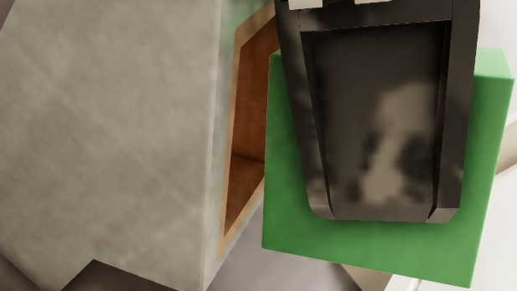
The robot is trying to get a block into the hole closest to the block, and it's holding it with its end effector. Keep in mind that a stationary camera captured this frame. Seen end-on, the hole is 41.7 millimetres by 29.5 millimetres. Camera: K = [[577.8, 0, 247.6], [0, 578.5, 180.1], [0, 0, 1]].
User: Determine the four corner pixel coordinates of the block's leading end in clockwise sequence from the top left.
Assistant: (268, 54), (304, 32), (294, 197), (260, 249)
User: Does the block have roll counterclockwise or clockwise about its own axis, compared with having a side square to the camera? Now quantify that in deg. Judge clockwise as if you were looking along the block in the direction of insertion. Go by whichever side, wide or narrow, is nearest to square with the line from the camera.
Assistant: counterclockwise, 20 degrees
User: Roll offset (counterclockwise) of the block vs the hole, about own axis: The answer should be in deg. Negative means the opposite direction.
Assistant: -11
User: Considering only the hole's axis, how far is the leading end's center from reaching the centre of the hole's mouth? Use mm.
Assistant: 5.7 mm
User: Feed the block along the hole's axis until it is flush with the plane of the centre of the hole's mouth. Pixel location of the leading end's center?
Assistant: (256, 129)
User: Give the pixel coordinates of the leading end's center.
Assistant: (283, 137)
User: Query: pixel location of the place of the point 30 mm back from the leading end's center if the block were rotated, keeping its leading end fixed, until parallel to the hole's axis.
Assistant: (433, 180)
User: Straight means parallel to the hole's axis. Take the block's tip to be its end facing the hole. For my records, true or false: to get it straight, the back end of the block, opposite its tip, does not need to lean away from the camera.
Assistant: False
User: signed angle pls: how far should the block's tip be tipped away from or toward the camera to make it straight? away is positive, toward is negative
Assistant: -2°
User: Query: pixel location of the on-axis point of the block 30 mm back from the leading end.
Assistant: (438, 158)
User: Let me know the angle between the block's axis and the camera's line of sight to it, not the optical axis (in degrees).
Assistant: 76 degrees
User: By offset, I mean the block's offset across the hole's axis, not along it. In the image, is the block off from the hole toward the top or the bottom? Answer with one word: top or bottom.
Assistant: bottom
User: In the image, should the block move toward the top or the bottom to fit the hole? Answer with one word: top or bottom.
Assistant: top
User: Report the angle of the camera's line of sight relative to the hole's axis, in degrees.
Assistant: 75 degrees
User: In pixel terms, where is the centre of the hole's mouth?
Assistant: (259, 118)
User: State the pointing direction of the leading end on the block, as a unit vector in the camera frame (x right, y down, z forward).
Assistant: [-0.95, -0.15, 0.29]
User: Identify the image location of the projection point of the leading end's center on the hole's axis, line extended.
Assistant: (285, 125)
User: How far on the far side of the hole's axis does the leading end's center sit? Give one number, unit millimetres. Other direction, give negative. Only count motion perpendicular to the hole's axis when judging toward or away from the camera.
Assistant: 0.6
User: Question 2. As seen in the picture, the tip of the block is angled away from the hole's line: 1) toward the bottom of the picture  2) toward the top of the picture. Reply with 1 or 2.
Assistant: 1
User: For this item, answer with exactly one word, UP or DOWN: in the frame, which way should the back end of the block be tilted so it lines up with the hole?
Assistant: DOWN
